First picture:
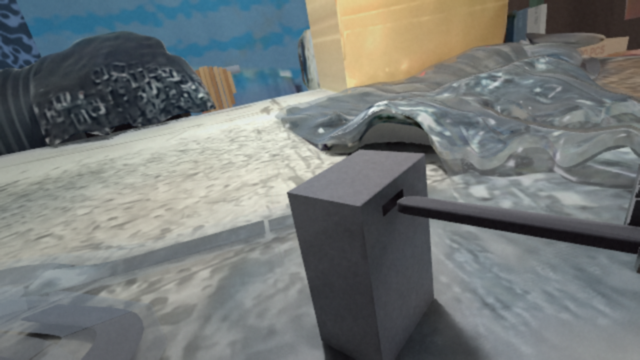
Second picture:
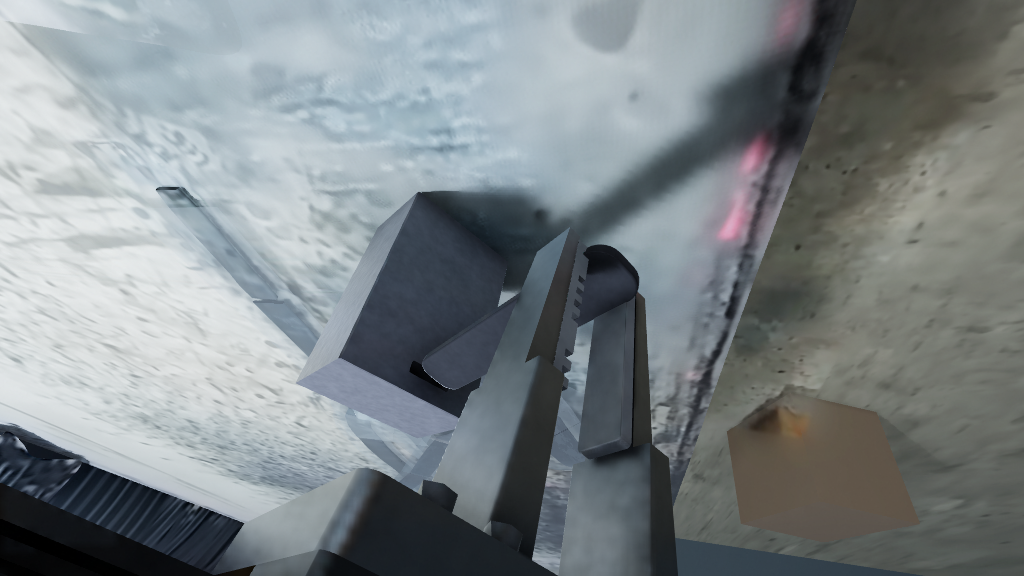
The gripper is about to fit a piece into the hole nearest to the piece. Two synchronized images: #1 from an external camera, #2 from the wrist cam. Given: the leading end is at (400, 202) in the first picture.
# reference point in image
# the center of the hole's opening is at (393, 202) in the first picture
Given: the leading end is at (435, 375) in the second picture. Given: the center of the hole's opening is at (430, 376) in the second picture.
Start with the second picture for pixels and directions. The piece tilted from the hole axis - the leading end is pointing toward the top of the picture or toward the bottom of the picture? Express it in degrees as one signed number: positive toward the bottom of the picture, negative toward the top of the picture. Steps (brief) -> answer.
Leading end at (435, 375)
50 mm back along its center line: (523, 324)
If it were straight, that would be at (533, 336)
The difference has a component of 14.9 px toward the top of the picture
At about 3.39 px/mm, that's 14.9 / 3.39 = 4.4 mm
Its back end leans asin(4.4 / 50) = 5° that way, so its leading end points toward the bottom of the picture
Answer: 5

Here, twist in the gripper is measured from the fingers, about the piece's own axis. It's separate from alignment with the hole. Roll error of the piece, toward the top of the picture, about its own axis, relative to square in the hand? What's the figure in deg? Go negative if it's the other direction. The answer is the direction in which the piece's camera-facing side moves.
5

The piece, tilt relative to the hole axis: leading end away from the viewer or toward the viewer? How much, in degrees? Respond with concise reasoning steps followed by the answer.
Leading end at (435, 375)
50 mm back along its center line: (523, 324)
If it were straight, that would be at (533, 336)
The difference has a component of 4.0 px toward the viewer
At about 2.13 px/mm, that's 4.0 / 2.13 = 1.9 mm
Its back end leans asin(1.9 / 50) = 2° that way, so its leading end points away from the viewer
Answer: 2° away

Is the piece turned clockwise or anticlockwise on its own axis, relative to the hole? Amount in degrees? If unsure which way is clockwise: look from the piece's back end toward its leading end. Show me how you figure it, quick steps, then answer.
Across its leading end, its midline runs from (422, 364) to (448, 385)
Matched to the hole, that would run from (421, 368) to (449, 382)
So it's rolled about 14° clockwise
Answer: 14° clockwise

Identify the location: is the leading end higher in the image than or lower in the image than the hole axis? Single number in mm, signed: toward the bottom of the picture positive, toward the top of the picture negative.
0.3

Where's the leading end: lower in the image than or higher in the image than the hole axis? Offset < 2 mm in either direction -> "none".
none
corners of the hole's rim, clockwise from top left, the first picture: (381, 206), (402, 188), (403, 198), (383, 217)
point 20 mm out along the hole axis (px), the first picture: (440, 210)
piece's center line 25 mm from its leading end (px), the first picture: (464, 213)
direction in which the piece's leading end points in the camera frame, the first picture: [-0.81, -0.11, 0.57]
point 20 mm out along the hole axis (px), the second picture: (463, 363)
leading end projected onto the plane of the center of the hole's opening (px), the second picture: (430, 377)
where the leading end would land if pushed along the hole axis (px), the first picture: (393, 201)

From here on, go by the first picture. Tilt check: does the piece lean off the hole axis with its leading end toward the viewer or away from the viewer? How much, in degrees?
5° toward

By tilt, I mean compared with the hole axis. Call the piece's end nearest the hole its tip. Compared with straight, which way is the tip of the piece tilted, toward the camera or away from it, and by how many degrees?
Toward the camera, 5°

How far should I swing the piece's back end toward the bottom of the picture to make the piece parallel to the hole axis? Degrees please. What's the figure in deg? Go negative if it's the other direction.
1
